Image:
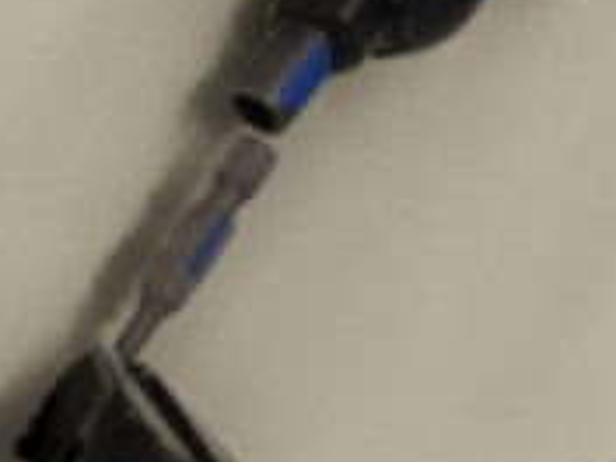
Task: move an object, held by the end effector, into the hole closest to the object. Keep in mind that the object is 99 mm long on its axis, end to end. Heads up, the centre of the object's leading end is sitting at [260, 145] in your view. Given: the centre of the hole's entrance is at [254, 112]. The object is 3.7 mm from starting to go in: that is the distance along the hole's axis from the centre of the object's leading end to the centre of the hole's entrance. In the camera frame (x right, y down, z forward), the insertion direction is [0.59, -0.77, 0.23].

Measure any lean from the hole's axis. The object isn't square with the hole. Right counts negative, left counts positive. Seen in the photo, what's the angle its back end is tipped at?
-4.2°
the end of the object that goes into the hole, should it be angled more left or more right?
right
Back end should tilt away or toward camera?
toward
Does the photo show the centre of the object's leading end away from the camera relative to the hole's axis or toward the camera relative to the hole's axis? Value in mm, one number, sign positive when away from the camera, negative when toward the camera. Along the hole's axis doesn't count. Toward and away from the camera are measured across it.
-0.7
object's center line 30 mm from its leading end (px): [143, 323]
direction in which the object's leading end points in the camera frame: [0.54, -0.83, 0.14]
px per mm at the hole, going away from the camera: 3.1
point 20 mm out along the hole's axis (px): [171, 217]
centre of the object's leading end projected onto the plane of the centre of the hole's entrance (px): [275, 126]
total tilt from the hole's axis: 7.0°
